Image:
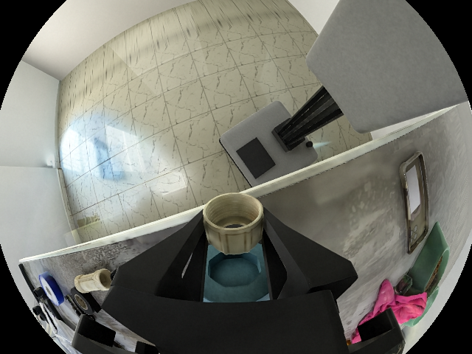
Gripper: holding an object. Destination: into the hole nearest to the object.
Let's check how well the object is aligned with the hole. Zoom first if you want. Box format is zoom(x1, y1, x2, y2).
zoom(170, 180, 310, 320)
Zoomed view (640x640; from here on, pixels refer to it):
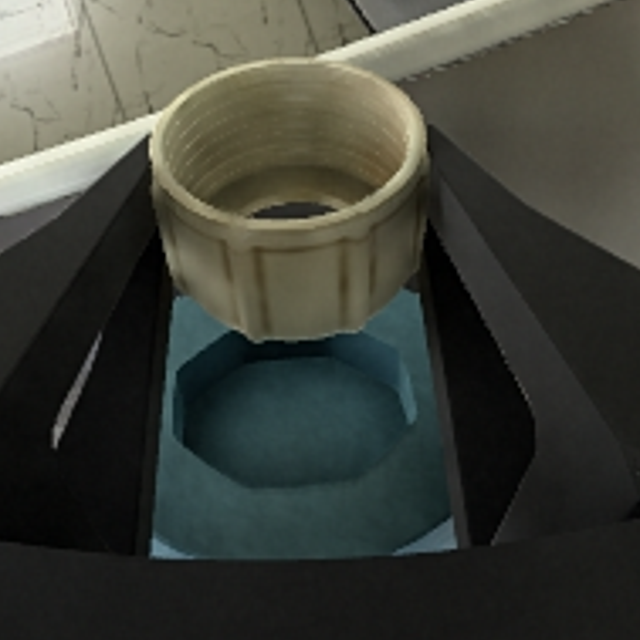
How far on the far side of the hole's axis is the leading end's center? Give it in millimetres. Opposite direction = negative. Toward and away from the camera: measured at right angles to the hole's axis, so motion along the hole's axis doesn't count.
4.1
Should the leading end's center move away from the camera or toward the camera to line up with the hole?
Toward
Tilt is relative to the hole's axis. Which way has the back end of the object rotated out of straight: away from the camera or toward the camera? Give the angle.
Toward the camera, 11°
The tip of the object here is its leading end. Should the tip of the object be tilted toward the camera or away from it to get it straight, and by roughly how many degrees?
Toward the camera, 11°
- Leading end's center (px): (296,254)
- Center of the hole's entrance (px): (291,394)
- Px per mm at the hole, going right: 5.9
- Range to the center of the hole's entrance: 13.9 cm
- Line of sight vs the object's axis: 42 degrees
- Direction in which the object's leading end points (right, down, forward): [0.05, 0.88, 0.47]
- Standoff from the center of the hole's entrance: 28.3 mm
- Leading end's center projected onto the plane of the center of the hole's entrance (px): (304,377)
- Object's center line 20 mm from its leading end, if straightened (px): (289,143)
